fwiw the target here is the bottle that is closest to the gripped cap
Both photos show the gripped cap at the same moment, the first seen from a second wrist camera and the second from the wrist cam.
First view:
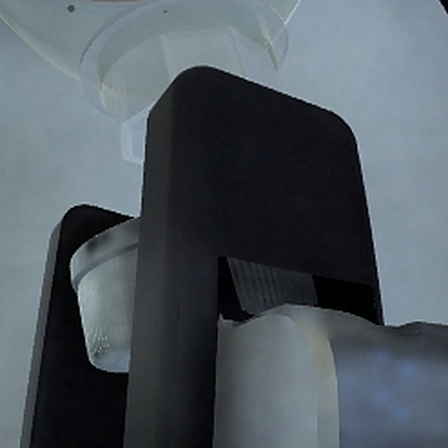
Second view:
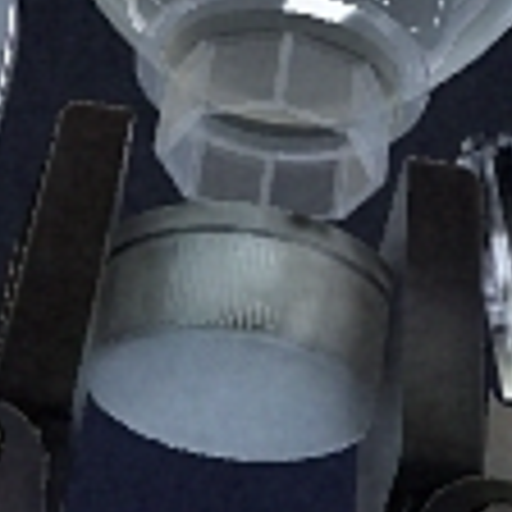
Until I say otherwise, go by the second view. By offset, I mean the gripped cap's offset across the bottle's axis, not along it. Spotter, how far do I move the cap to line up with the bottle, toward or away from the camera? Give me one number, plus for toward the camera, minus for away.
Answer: -5.1 mm
